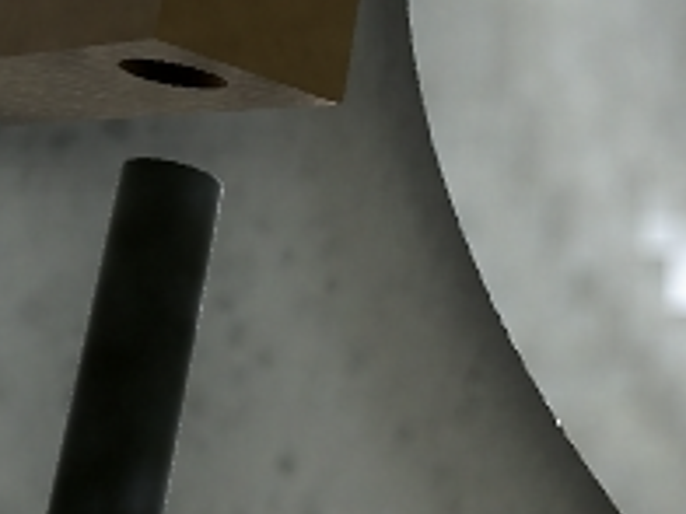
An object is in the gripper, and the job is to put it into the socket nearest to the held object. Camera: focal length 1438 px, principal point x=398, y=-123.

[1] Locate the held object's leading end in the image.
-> x=172, y=172
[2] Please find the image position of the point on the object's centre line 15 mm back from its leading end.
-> x=139, y=331
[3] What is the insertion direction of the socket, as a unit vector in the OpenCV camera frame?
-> [0.14, -0.92, 0.36]
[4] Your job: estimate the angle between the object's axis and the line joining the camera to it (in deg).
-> 75.4°
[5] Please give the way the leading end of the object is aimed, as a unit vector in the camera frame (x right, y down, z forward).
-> [0.13, -0.88, 0.46]
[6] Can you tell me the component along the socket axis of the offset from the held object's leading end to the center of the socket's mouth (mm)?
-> 10 mm
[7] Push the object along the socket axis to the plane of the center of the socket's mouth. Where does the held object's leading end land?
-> x=192, y=75
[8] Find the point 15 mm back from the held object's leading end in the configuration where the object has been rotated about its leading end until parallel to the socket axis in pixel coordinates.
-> x=140, y=333
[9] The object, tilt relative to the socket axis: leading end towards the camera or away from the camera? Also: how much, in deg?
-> away, 6.5°
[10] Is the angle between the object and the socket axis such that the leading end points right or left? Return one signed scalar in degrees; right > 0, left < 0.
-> +0.7
